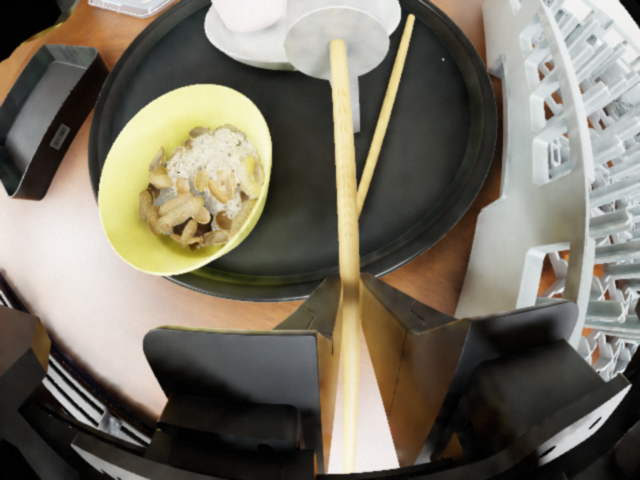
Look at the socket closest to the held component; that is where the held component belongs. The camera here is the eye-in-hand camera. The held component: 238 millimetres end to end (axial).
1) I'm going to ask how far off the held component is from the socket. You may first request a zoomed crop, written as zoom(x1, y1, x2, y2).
zoom(280, 0, 380, 100)
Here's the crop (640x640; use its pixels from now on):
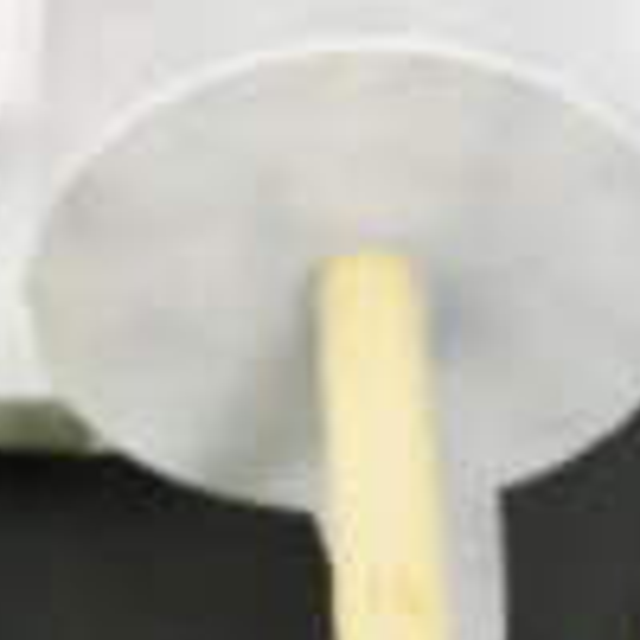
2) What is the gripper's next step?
Swing the held component's tail end 10° toward the camera, pivoting on its leading end. Shift the held component 4 mm away from the camera. Then slide it straight in.
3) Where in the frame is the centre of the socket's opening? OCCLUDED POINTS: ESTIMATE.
(363, 307)
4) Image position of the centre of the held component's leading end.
(365, 273)
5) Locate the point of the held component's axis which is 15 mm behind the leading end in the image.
(379, 437)
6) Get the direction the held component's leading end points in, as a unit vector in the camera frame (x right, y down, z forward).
[-0.04, -1.00, -0.04]
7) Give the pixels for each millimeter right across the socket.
14.0
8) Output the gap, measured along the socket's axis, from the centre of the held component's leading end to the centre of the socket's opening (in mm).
1 mm
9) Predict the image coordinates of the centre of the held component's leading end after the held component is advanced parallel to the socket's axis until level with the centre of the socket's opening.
(365, 268)
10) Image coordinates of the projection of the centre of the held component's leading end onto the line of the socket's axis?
(364, 311)
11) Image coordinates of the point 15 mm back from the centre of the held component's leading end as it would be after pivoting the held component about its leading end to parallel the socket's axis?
(380, 413)
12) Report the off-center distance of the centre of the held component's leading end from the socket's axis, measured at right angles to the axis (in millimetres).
4 mm
